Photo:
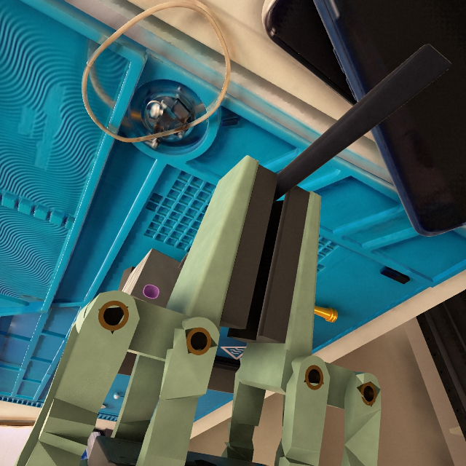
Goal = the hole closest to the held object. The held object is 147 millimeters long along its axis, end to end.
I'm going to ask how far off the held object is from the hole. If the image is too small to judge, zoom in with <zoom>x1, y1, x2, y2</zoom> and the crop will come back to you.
<zoom>100, 240, 200, 340</zoom>
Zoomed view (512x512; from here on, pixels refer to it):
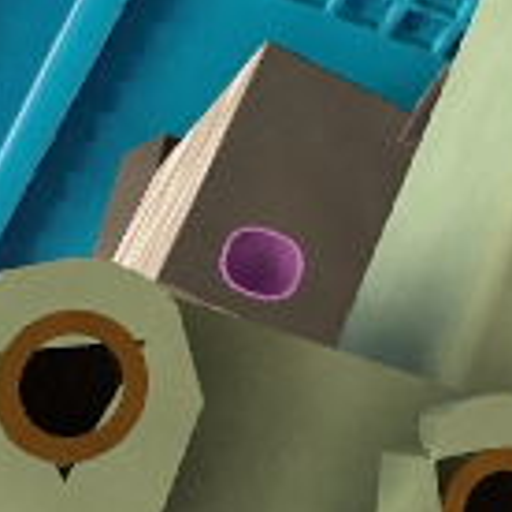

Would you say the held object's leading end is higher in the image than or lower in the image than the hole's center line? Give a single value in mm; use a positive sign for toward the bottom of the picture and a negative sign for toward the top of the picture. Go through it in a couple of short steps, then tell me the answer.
Leading end at [401, 143], hole at [262, 263]
Gap along the axis ≈ 31.3 mm
Pushed straight in, it lands at [306, 224]
Its miss has a component of 44.8 px toward the top of the picture
Scale that way ≈ 8.22 px/mm
Offset = 44.8 / 8.22 = 5.5 mm
=> -5.5
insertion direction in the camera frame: [-0.49, 0.39, 0.78]
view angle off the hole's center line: 22°
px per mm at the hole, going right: 8.4
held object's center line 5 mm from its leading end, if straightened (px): [418, 128]
